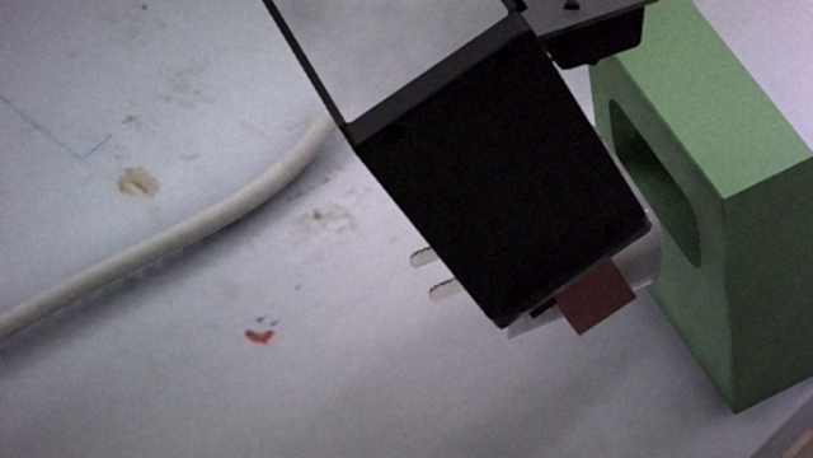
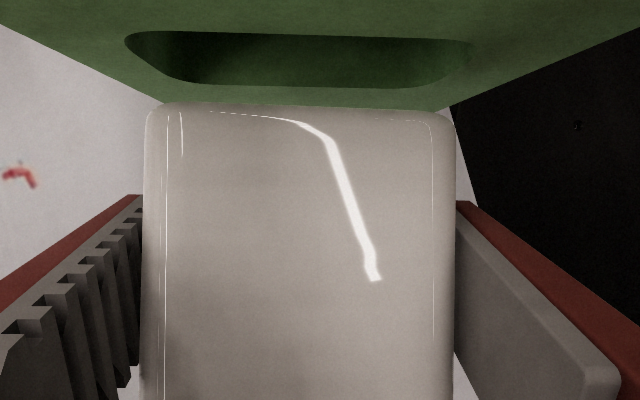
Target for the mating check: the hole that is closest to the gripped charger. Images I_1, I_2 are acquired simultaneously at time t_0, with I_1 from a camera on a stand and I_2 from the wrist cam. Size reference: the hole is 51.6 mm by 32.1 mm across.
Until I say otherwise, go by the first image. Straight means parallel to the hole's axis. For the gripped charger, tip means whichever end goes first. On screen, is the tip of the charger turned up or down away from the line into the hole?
down
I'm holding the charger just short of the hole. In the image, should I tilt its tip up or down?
Up
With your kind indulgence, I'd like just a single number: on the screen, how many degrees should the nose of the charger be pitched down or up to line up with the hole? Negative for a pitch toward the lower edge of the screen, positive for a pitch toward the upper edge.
+4°
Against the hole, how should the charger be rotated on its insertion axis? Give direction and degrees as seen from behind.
Anticlockwise 2°
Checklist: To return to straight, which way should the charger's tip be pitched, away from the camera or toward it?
The tip should be pitched 4° toward the camera.
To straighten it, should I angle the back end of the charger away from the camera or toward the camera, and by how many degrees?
Away from the camera, 4 degrees
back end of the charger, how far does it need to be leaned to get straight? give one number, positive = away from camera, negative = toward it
+4°
